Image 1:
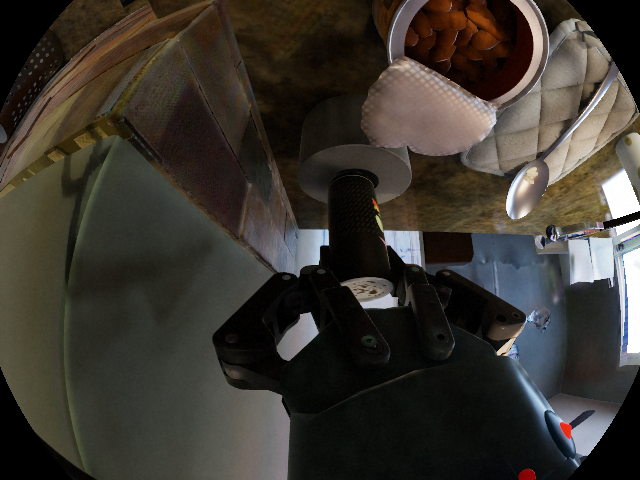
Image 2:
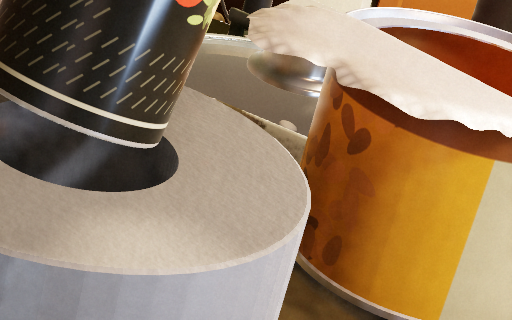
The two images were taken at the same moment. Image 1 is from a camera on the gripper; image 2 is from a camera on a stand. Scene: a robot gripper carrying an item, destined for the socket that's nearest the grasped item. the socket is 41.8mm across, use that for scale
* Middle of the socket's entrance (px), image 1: (354, 182)
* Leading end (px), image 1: (350, 189)
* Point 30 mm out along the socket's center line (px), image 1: (355, 214)
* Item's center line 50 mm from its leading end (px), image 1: (357, 237)
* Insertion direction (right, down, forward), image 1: [0.04, -0.95, 0.31]
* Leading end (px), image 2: (68, 106)
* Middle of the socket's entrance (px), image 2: (79, 141)
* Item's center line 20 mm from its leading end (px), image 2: (106, 15)
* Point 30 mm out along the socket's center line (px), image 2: (106, 3)
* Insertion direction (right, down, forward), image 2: [-0.24, 0.88, 0.40]
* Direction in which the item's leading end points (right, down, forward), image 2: [-0.41, 0.90, 0.17]
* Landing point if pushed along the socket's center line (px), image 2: (62, 135)
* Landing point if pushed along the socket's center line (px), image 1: (350, 182)

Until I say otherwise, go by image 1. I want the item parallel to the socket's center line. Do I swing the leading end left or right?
Right

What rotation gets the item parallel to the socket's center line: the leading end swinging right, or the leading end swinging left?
Right

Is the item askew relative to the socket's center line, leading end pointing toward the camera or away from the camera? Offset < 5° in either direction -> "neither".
Away

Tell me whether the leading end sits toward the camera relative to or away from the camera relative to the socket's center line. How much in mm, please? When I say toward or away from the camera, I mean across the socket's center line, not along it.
Away, 0.3 mm
